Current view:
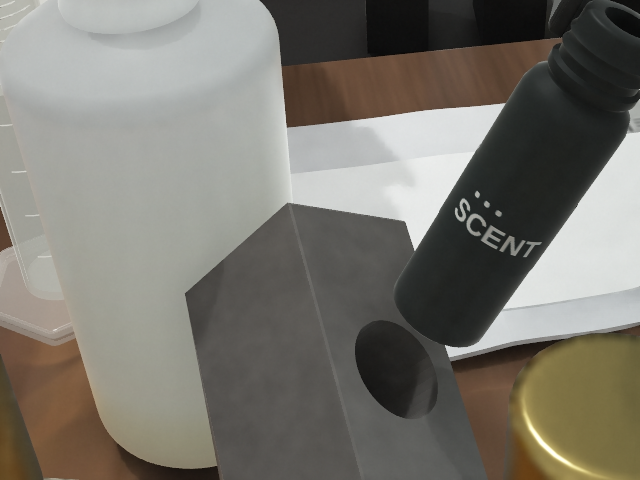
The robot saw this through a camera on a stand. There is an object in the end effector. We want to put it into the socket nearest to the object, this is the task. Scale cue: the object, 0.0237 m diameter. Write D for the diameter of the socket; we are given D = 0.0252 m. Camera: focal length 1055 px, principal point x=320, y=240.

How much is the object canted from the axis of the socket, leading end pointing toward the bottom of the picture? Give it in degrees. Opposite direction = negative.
18
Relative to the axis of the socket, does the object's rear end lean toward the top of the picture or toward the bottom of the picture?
Up
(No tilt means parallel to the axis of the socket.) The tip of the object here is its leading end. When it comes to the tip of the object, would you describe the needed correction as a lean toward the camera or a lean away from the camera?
Toward
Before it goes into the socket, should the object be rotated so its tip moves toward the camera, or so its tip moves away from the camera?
It should be rotated so its tip moves toward the camera.
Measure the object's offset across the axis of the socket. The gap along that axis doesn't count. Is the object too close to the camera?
No.
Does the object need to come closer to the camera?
Yes.
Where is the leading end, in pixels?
x=436, y=313
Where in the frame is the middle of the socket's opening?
x=397, y=368
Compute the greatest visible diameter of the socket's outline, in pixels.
108
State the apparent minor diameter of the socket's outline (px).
70
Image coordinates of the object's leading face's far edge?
x=461, y=296
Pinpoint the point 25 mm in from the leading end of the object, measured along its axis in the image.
x=487, y=236
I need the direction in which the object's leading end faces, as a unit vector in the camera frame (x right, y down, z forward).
[-0.38, 0.71, 0.59]
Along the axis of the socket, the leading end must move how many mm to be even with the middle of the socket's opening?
13.3 mm
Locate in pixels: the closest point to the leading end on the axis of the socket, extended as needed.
x=434, y=344
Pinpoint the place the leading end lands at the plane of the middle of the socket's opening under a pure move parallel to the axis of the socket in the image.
x=399, y=337
